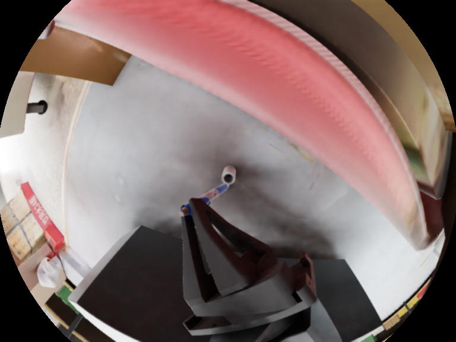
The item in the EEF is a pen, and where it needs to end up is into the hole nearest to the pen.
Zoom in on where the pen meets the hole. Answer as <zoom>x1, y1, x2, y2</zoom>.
<zoom>180, 140, 280, 240</zoom>
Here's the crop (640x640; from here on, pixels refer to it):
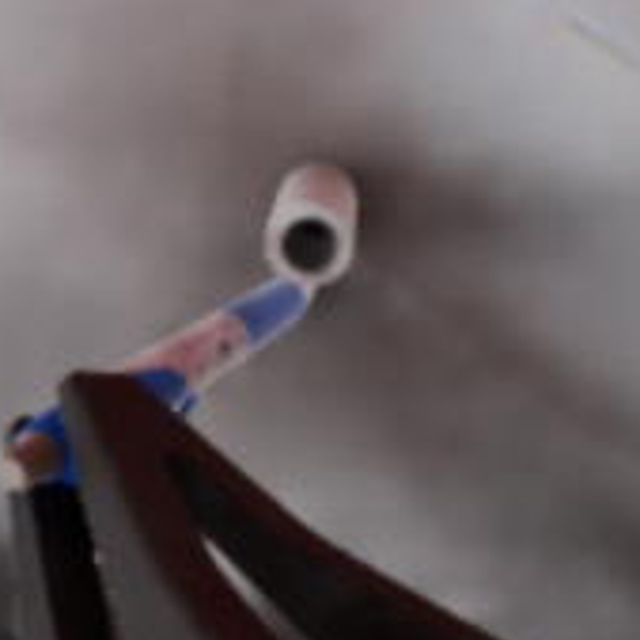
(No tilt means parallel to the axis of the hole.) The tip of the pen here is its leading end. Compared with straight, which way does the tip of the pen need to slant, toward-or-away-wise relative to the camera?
Toward the camera
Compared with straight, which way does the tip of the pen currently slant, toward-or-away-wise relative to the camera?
Away from the camera
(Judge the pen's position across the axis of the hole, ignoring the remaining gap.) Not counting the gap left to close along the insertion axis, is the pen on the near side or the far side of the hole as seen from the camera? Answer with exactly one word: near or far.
far
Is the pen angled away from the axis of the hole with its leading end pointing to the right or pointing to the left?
right
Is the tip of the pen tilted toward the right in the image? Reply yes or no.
yes
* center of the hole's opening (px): (309, 245)
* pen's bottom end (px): (307, 285)
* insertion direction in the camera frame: [0.06, -0.26, 0.96]
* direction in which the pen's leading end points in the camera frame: [0.25, -0.08, 0.97]
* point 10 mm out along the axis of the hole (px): (306, 258)
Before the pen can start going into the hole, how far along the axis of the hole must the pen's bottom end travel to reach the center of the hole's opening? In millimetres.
Can't tell exactly from this far: roughly 0 to 21 mm. A closer look would settle it.
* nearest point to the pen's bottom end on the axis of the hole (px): (308, 249)
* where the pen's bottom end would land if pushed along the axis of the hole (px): (308, 281)
